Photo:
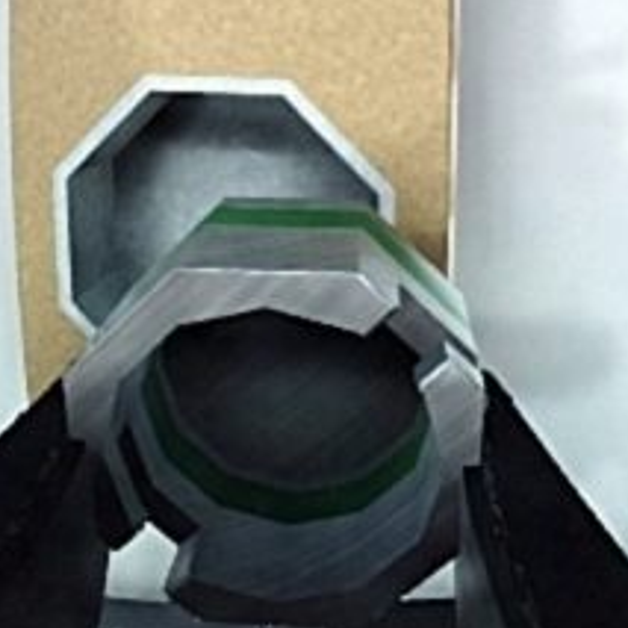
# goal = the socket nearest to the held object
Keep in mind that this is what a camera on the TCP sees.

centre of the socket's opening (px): [216, 253]
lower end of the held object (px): [296, 354]
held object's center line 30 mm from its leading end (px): [270, 467]
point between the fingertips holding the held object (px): [287, 400]
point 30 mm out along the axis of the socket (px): [142, 325]
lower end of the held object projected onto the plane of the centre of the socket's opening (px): [306, 336]
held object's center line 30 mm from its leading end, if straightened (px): [242, 459]
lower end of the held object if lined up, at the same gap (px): [202, 267]

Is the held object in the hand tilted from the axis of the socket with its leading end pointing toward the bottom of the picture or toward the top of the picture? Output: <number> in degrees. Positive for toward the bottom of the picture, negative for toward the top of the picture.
-1.2

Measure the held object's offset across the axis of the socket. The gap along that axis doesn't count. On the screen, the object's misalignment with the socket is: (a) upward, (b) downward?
(b) downward

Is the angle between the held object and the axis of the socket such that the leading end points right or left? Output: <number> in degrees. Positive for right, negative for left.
-5.3
